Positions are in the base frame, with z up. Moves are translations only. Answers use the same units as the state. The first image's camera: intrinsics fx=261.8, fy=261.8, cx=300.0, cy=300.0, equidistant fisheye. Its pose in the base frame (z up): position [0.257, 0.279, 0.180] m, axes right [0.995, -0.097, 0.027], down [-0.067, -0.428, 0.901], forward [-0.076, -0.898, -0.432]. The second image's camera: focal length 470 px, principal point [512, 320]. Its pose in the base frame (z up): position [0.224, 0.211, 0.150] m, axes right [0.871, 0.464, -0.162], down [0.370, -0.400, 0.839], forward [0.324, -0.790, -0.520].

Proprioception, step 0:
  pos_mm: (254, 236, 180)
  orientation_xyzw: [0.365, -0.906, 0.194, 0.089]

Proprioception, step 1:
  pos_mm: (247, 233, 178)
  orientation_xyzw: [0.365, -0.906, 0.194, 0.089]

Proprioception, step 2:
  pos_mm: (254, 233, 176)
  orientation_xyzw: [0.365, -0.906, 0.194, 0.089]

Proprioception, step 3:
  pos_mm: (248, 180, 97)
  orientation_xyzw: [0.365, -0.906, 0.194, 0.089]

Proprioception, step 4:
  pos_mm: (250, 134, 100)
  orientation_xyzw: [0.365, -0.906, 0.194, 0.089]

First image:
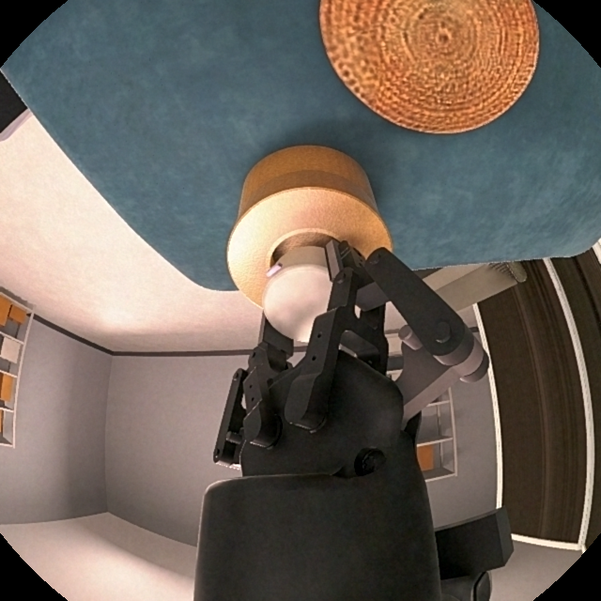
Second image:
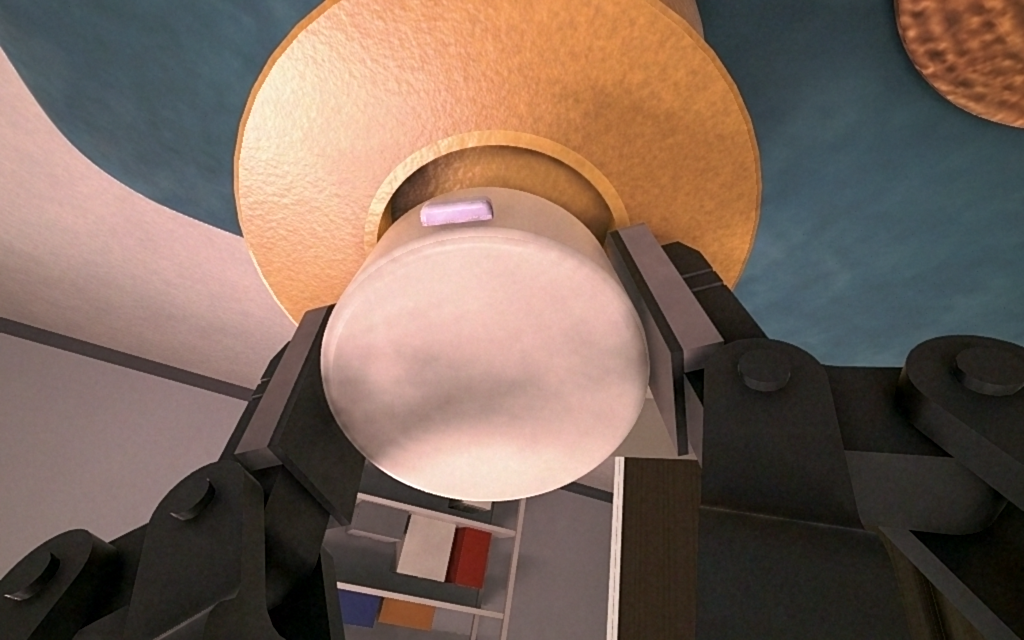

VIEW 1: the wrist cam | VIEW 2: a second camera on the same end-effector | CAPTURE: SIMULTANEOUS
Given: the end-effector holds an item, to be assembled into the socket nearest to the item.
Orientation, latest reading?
[0.365, -0.906, 0.194, 0.089]

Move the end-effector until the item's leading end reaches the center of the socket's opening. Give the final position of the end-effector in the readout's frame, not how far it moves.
(250, 133, 85)
